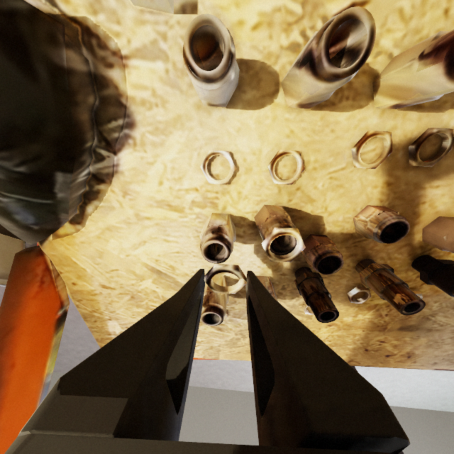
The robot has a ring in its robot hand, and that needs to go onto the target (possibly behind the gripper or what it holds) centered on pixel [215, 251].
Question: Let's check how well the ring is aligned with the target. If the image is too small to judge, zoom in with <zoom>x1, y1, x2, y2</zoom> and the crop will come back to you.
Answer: <zoom>170, 220, 270, 320</zoom>
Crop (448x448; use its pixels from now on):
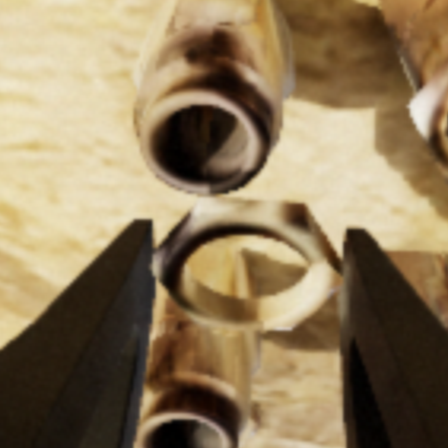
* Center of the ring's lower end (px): (248, 258)
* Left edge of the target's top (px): (137, 137)
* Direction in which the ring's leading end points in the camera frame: [0.03, -0.55, 0.83]
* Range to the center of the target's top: 11.8 cm
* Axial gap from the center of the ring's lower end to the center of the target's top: 1.3 cm
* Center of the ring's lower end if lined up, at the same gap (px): (196, 194)
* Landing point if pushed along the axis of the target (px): (250, 203)
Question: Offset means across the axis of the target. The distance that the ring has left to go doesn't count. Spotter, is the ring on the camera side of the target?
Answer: No
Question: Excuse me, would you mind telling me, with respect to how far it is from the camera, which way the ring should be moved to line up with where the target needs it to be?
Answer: Nearer the camera
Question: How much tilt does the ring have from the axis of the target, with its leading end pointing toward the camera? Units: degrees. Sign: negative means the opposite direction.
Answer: 8
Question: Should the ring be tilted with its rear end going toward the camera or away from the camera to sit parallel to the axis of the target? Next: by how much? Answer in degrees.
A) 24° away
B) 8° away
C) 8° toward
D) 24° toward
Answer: C
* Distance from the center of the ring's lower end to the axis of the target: 1.4 cm
